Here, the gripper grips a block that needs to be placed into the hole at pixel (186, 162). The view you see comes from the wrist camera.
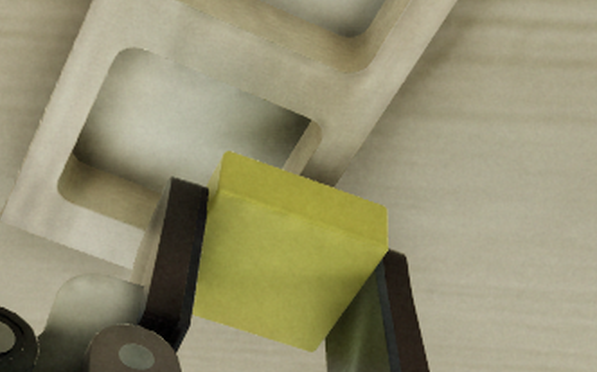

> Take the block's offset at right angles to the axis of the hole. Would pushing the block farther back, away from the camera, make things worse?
Yes
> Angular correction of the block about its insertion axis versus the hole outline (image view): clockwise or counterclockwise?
clockwise
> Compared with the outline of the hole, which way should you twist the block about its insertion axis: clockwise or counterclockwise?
Twist it clockwise.
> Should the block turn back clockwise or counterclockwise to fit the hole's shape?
clockwise
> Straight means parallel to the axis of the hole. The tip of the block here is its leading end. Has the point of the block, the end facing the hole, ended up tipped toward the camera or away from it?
Toward the camera
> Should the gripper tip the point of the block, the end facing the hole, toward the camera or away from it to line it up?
Away from it
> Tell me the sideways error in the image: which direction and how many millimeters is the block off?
Right, 18.0 mm
